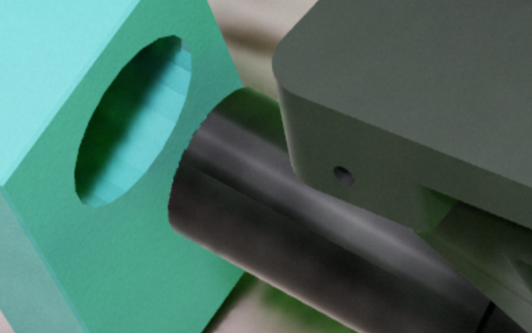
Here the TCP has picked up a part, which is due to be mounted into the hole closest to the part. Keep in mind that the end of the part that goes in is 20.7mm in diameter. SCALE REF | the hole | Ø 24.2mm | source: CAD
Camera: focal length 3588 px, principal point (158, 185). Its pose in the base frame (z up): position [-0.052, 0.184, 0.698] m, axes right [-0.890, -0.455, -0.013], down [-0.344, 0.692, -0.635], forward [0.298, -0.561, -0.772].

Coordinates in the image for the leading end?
(211, 158)

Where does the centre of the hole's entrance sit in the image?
(133, 121)

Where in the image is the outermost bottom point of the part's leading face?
(172, 231)

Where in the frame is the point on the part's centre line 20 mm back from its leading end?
(341, 228)

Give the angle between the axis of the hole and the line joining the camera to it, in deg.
66 deg

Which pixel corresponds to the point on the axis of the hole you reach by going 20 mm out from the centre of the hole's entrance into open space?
(261, 194)

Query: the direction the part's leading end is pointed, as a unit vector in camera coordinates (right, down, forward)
[-0.81, -0.44, 0.39]

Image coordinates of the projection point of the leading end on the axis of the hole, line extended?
(189, 153)

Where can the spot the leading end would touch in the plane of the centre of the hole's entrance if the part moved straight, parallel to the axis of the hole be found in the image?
(156, 127)

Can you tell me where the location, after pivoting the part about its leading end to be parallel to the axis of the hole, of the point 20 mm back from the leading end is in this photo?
(339, 231)

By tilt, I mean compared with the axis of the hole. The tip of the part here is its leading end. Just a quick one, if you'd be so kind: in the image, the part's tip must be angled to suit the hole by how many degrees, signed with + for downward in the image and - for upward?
-2°

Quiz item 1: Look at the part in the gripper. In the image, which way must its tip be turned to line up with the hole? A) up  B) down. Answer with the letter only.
A

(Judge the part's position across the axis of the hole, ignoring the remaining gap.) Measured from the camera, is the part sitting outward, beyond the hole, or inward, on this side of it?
Outward

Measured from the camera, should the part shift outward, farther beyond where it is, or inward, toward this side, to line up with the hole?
Inward

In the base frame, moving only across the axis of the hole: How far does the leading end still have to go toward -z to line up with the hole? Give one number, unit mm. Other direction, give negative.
-5

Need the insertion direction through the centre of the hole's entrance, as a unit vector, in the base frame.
[0.98, -0.18, 0.00]

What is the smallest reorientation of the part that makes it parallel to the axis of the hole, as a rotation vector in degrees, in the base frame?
[0, -1, -1]

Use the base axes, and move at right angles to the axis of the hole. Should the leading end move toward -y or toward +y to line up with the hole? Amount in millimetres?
+y, 4 mm
